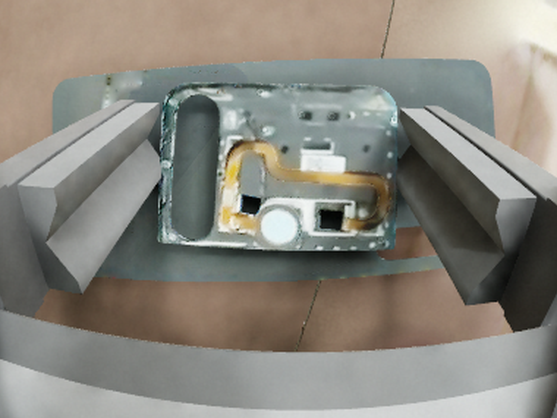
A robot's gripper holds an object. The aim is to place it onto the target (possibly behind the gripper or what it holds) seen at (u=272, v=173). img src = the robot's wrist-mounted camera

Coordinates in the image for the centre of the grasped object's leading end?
(278, 166)
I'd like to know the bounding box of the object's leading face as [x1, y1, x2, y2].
[159, 84, 395, 249]
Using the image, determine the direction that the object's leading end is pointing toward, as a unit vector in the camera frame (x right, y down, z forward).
[0.05, 0.07, 1.00]
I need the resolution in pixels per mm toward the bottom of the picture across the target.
3.2
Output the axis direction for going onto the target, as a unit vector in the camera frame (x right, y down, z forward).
[0.05, 0.00, 1.00]
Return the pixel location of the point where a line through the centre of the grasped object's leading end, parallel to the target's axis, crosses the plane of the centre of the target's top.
(278, 164)
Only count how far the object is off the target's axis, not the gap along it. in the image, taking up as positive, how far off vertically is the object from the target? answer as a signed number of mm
+2.7 mm
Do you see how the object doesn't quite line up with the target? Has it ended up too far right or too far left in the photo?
It's ended up too far right.
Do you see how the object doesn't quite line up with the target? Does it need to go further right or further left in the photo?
It needs to go further left.
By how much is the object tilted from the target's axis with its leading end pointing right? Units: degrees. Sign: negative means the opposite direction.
0
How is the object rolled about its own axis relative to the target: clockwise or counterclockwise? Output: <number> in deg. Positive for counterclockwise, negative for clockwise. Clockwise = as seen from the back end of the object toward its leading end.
-4
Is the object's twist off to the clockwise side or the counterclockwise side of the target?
clockwise
